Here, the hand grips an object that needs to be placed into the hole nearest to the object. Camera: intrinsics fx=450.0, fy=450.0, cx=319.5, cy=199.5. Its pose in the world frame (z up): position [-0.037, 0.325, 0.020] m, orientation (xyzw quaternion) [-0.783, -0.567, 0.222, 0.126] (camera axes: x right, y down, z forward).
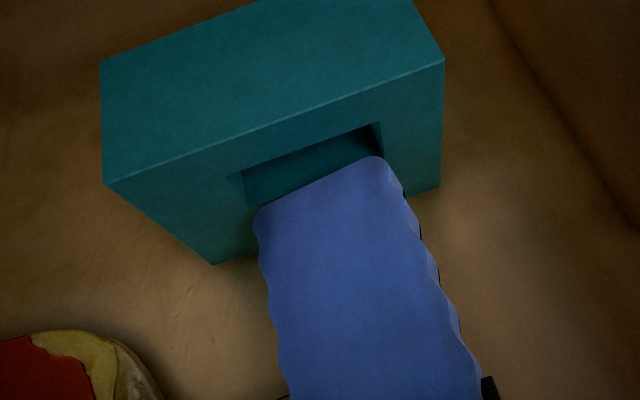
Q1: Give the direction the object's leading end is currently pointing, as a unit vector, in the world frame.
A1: [-1.00, 0.00, -0.03]
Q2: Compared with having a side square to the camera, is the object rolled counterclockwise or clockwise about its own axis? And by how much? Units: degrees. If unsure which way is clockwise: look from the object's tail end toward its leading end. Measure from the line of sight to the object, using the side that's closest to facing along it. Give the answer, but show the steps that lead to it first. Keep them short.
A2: Across its leading end, its midline runs from [271, 219] to [380, 167]
Square to the camera, that would run from [265, 212] to [383, 175]
So it's rolled about 15° counterclockwise
So: 15 degrees counterclockwise
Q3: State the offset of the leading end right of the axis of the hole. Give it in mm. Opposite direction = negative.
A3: 2.3
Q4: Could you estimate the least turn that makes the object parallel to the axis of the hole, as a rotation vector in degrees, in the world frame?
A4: [0, 2, 0]
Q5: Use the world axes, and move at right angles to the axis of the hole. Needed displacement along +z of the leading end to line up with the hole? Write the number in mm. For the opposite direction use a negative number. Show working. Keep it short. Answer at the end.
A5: Move right ≈ -2.3 mm, along [0.00, 1.00, -0.06]
Move farther from the camera ≈ -8.3 mm, along [0.00, -0.06, -1.00]
z: -2.3 × -0.06 + -8.3 × -1.0 = 8.4 mm
So: 8.4
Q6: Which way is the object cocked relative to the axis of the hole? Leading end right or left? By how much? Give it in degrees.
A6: 0 degrees
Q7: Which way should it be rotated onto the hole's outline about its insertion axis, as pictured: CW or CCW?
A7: CW
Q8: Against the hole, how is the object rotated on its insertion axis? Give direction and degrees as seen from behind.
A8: Anticlockwise 11°
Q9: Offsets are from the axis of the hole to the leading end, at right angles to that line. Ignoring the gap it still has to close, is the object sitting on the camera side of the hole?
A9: No
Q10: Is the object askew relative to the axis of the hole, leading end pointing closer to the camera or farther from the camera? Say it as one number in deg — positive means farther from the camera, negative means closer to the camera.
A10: 1
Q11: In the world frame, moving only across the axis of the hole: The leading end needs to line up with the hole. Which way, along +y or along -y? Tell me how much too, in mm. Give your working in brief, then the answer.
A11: Move right ≈ -2.3 mm, along [0.00, 1.00, -0.06]
Move farther from the camera ≈ -8.3 mm, along [0.00, -0.06, -1.00]
y: -2.3 × 1.0 + -8.3 × -0.06 = -1.8 mm
So: 1.8 mm -y
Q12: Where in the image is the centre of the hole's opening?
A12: [308, 167]
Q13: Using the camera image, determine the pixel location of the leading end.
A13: [324, 194]
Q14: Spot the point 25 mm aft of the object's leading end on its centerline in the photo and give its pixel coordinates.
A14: [343, 254]
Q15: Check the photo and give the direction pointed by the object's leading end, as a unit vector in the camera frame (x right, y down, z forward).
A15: [-0.25, -0.82, 0.51]
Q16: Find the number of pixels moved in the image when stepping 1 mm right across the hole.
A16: 2.8
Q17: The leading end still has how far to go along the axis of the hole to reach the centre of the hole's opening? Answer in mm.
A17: 7.5 mm
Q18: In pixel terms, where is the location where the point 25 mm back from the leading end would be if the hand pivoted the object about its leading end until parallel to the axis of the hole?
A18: [343, 255]
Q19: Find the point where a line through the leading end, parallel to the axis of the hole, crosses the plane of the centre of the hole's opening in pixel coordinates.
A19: [318, 177]
